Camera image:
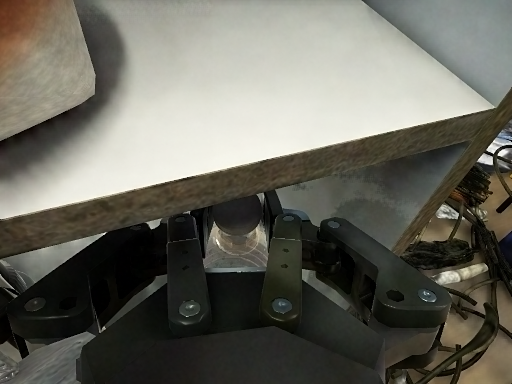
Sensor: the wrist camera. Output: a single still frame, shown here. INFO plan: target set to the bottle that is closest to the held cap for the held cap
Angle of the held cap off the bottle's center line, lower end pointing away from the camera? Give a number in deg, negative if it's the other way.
14.0
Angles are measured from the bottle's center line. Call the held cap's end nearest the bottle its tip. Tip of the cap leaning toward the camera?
No
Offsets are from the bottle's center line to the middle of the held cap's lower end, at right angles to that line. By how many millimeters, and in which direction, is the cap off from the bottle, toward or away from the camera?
2.6 mm away from the camera
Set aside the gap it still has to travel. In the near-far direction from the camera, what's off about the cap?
It's too far from the camera.
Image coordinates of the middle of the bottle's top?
(238, 227)
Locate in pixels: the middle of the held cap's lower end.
(237, 213)
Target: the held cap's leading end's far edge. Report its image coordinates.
(239, 191)
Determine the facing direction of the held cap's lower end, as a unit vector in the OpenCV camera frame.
[-0.03, 0.43, 0.90]
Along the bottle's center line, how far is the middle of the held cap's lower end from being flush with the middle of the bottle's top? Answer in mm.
9.6 mm
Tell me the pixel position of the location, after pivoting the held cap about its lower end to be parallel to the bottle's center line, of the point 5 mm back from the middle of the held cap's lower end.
(237, 208)
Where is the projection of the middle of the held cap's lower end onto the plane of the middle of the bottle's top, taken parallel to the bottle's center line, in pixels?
(236, 223)
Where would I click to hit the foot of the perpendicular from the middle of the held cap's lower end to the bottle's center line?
(239, 217)
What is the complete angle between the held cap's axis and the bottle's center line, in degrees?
14.3
